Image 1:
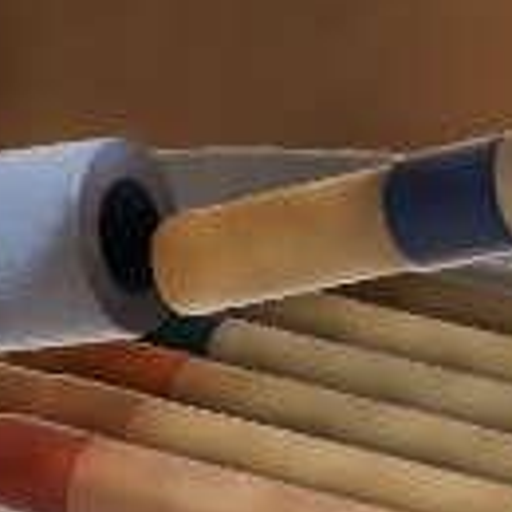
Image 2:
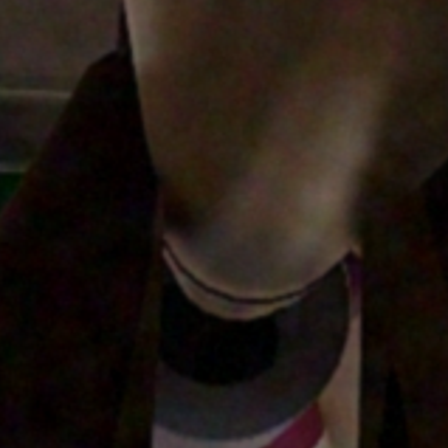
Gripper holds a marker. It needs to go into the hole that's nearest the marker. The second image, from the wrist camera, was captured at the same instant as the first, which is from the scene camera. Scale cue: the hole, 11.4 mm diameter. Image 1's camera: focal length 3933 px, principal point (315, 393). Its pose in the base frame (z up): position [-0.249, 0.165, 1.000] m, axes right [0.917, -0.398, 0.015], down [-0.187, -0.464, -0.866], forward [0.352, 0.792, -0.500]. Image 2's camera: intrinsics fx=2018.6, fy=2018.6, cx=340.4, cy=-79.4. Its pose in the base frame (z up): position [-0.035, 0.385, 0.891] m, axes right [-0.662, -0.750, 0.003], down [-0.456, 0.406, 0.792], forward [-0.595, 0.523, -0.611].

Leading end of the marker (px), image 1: (175, 267)
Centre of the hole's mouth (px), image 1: (131, 236)
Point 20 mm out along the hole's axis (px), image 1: (310, 213)
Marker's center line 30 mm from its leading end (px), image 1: (446, 206)
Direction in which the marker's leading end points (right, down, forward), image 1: [-0.85, 0.17, 0.50]
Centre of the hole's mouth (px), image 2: (220, 305)
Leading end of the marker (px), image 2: (239, 250)
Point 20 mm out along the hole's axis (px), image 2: (234, 264)
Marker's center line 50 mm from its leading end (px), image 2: (265, 173)
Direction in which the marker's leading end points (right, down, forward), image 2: [-0.07, 0.23, 0.97]
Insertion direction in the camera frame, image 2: [-0.10, 0.31, 0.95]
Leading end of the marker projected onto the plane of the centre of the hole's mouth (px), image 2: (236, 259)
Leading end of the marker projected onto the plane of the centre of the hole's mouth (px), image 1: (137, 271)
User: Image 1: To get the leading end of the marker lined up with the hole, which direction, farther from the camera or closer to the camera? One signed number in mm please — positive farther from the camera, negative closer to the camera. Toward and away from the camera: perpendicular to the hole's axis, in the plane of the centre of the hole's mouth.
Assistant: -0.3
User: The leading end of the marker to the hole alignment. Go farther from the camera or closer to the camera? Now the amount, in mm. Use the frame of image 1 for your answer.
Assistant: Closer, 0.3 mm
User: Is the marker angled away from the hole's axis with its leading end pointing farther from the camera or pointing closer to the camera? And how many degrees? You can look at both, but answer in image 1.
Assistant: Farther, 0.4°
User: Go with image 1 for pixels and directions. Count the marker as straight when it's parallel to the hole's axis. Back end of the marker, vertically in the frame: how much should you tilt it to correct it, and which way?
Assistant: 4.9°, down
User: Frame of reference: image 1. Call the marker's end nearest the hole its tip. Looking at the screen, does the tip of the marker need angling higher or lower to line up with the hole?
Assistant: Higher
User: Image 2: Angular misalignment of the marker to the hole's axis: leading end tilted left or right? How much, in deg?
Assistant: Right, 1.6°
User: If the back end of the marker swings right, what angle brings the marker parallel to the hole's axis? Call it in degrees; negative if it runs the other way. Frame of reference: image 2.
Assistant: +1.6
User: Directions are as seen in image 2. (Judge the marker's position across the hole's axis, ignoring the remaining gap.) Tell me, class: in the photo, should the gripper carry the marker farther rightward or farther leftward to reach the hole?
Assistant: It should carry it farther leftward.
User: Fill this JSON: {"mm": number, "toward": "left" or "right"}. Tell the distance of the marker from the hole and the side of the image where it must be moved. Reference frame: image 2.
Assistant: {"mm": 1.1, "toward": "left"}
